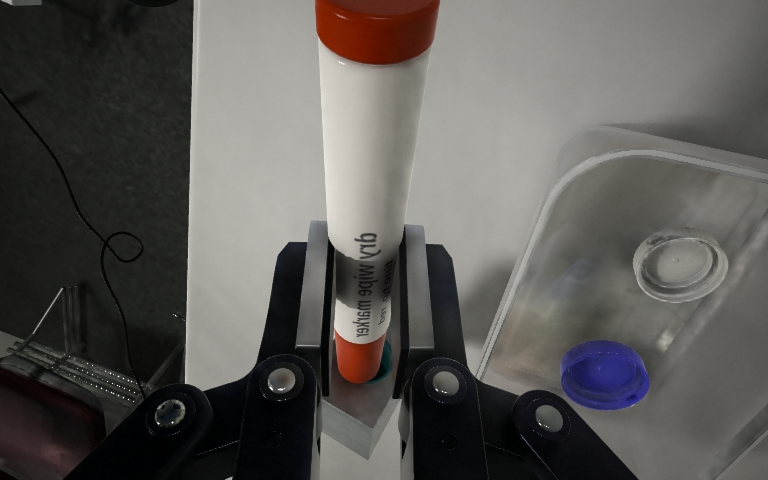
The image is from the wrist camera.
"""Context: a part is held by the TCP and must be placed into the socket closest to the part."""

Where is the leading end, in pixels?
x=358, y=363

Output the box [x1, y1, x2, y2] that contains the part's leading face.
[337, 344, 379, 384]

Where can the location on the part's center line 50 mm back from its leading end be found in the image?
x=362, y=293

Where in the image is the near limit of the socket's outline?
x=365, y=381

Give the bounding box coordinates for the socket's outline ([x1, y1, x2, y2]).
[341, 334, 391, 381]

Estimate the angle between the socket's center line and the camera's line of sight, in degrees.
23°

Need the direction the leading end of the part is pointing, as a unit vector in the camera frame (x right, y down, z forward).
[-0.06, 0.61, 0.79]

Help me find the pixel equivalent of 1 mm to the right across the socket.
2.7

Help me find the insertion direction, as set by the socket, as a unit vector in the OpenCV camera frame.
[-0.06, 0.61, 0.79]

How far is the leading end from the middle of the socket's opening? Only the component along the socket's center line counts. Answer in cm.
0.16 cm

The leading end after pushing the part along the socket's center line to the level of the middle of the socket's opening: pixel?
x=358, y=365

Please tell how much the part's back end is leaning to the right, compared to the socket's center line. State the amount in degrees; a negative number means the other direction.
0

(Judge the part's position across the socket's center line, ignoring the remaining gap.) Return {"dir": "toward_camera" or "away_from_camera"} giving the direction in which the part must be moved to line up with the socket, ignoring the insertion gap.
{"dir": "away_from_camera"}
